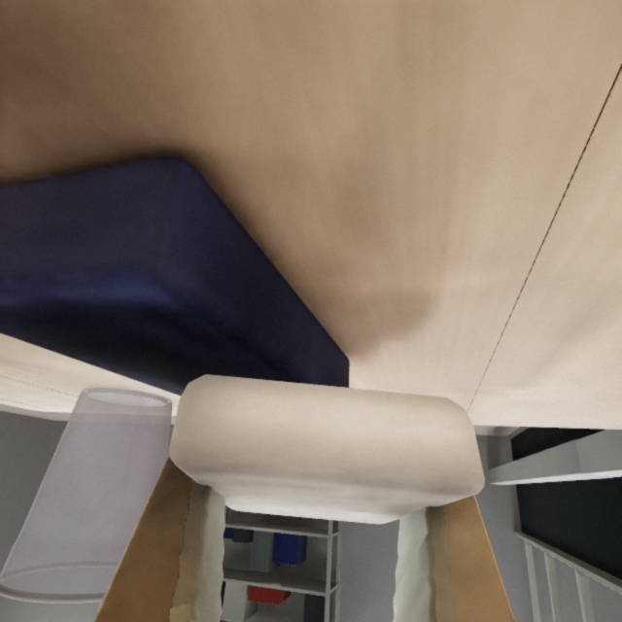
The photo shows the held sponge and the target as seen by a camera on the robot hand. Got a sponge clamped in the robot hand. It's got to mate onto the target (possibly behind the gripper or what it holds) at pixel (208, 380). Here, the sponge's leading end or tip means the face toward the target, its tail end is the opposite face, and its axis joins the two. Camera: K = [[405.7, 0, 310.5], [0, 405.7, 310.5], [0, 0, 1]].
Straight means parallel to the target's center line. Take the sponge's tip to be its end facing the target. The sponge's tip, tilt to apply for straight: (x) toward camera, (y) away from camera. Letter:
x
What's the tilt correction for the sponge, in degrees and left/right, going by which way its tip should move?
2° left
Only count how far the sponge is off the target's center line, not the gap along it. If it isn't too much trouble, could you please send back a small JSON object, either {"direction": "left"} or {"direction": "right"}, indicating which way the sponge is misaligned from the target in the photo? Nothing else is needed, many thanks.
{"direction": "right"}
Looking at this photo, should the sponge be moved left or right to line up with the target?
It should be moved left.
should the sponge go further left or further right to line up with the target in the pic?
further left
